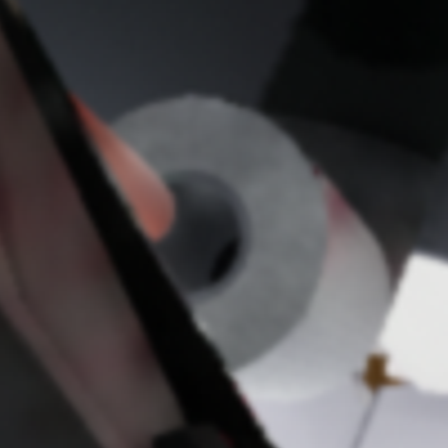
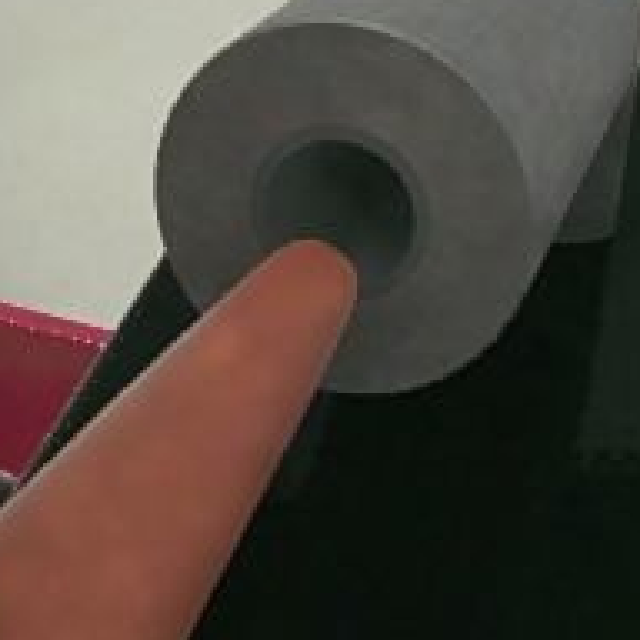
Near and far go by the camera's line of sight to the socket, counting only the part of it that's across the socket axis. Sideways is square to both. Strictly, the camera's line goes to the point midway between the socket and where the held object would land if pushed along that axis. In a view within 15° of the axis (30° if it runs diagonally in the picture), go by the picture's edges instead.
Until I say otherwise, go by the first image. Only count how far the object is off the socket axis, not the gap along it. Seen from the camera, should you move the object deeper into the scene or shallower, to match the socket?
Shallower
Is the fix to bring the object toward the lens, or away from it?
Toward the lens, 1.6 mm.
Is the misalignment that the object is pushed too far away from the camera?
Yes
